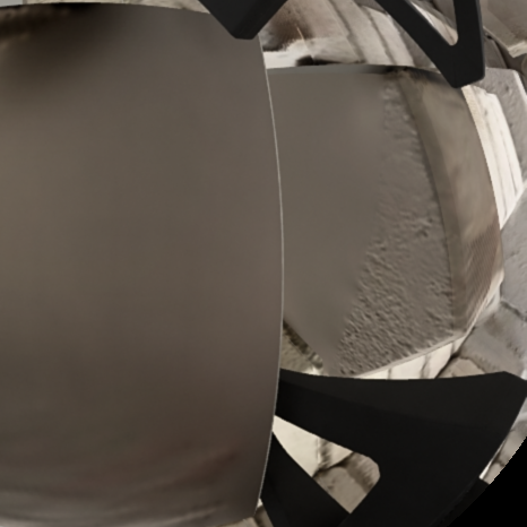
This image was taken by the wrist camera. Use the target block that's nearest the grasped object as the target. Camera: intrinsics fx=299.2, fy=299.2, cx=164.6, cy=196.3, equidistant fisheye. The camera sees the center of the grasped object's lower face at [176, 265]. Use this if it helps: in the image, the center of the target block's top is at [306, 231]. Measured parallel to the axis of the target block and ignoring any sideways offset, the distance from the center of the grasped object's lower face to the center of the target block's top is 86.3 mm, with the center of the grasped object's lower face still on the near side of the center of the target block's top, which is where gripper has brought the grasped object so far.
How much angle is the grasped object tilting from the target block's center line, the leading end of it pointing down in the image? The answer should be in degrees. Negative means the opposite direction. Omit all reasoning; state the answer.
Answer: 13.1
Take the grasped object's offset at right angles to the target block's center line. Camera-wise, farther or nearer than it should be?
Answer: Nearer
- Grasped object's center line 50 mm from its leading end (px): [73, 264]
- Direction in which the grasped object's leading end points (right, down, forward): [0.99, 0.03, 0.17]
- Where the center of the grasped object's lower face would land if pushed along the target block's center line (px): [313, 224]
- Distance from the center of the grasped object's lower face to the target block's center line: 9.1 mm
